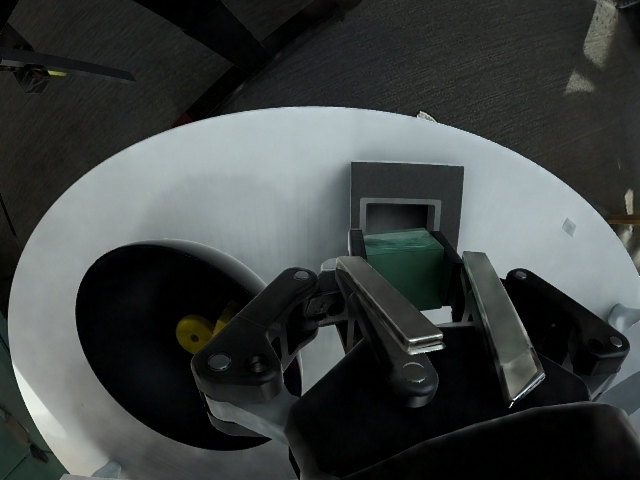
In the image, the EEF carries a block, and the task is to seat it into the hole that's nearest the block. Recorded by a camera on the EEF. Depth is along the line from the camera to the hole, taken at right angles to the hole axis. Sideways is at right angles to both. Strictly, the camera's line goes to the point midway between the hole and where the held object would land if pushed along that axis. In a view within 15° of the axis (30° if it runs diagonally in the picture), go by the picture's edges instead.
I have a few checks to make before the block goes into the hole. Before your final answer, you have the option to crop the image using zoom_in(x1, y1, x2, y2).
zoom_in(320, 220, 470, 370)
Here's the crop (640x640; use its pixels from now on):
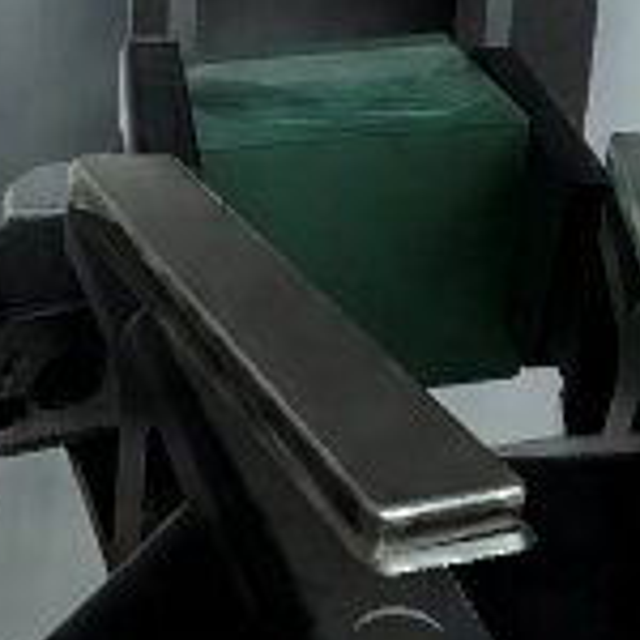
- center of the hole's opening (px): [340, 56]
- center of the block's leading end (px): [307, 158]
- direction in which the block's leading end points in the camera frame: [0.04, -0.28, 0.96]
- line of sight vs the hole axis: 18°
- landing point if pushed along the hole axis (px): [286, 102]
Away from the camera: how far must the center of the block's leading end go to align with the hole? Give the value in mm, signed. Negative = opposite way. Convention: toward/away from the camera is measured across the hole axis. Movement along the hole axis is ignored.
-3
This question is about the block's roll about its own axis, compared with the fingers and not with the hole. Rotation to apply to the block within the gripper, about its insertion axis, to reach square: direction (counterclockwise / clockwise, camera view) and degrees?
clockwise, 6°
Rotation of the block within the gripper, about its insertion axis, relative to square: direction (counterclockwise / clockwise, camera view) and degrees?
counterclockwise, 6°
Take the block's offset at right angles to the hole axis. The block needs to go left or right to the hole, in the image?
Right
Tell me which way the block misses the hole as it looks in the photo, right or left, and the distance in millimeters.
Left, 10 millimeters
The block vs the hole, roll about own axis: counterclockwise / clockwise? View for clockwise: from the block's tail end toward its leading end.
counterclockwise
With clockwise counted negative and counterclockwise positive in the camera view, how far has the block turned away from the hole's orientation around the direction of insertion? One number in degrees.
+5°
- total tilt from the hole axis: 2°
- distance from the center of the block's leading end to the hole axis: 10 mm
